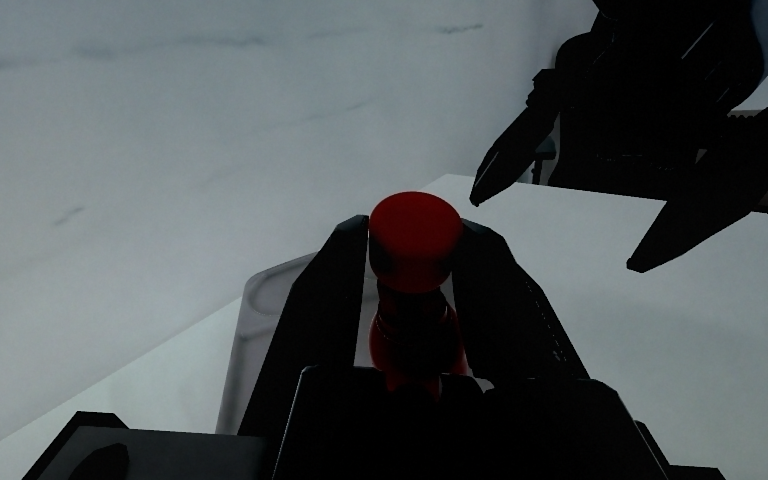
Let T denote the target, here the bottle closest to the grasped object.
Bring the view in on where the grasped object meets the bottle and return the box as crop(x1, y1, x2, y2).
crop(340, 170, 510, 340)
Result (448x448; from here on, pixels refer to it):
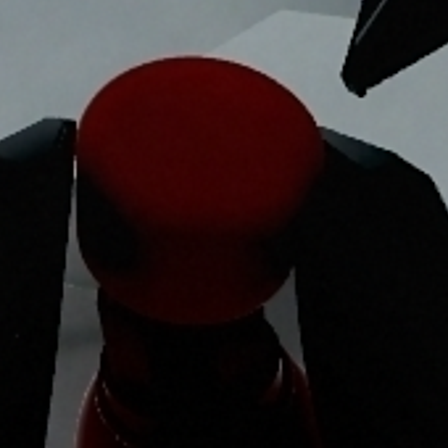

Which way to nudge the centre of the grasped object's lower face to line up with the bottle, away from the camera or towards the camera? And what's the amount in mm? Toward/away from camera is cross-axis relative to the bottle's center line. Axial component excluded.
0 mm

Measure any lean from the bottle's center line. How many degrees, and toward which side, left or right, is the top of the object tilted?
10 degrees, right

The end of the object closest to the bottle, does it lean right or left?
It leans left.

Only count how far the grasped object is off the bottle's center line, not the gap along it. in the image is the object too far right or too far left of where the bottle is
too far right

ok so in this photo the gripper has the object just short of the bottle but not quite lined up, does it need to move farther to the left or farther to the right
farther to the left

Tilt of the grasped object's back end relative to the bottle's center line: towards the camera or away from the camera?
Towards

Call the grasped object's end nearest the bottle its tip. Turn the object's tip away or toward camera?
toward
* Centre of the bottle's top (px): (179, 275)
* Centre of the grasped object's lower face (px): (185, 231)
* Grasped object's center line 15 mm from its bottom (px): (197, 158)
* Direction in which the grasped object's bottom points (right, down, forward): [-0.03, 0.65, 0.76]
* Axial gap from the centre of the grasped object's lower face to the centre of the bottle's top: 8 mm
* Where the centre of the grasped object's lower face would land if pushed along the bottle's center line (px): (191, 274)
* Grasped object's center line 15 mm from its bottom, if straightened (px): (173, 136)
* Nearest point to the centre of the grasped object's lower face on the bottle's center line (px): (173, 231)
